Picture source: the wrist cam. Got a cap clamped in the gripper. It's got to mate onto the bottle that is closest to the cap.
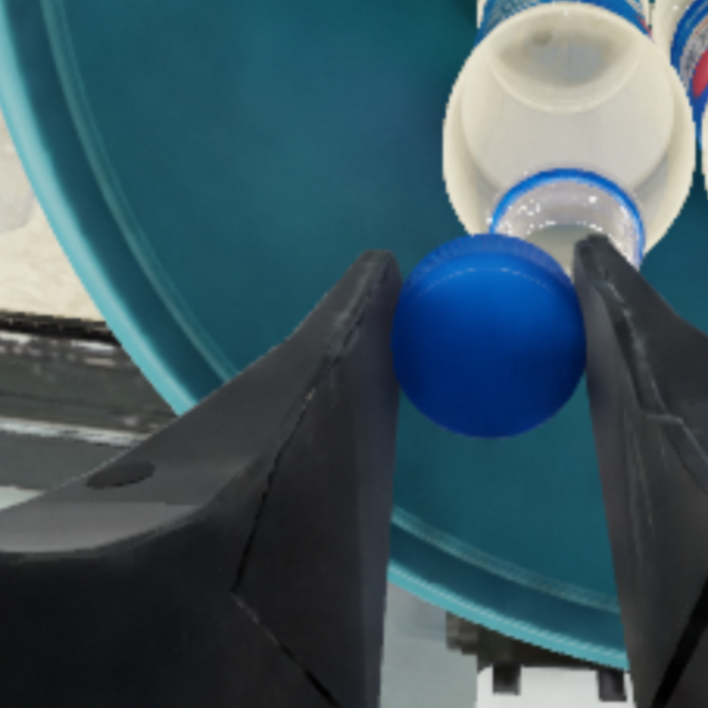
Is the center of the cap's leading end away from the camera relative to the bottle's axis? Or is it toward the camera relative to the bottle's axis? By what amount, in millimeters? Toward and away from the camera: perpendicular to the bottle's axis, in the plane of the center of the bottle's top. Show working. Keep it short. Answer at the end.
Leading end at [488, 323], bottle at [566, 276]
Gap along the axis ≈ 21.3 mm
Pushed straight on, it lands at [496, 259]
Its miss has a component of 13.0 px toward the camera
Scale that way ≈ 4.72 px/mm
Offset = 13.0 / 4.72 = 2.8 mm
Answer: toward, 2.8 mm
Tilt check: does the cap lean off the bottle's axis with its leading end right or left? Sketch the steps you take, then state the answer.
Leading end at [488, 323]
10 mm back along its center line: [488, 345]
If it were straight, that would be at [483, 359]
The difference has a component of 4.3 px right
At about 6.55 px/mm, that's 4.3 / 6.55 = 0.7 mm
Its rear end leans asin(0.7 / 10) = 4° that way, so its leading end points left
Answer: left
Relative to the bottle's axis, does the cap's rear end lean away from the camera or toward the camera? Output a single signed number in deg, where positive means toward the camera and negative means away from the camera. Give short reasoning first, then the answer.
If it were straight, the cap would be seen about 34° from end-on
It's seen about 19° from end-on
Its rear end leans 34 - 19 = 15° toward the camera, so its leading end points away from the camera
Answer: 15
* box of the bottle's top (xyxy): [498, 216, 633, 332]
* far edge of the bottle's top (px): [561, 333]
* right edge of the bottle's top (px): [634, 280]
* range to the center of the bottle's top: 16.8 cm
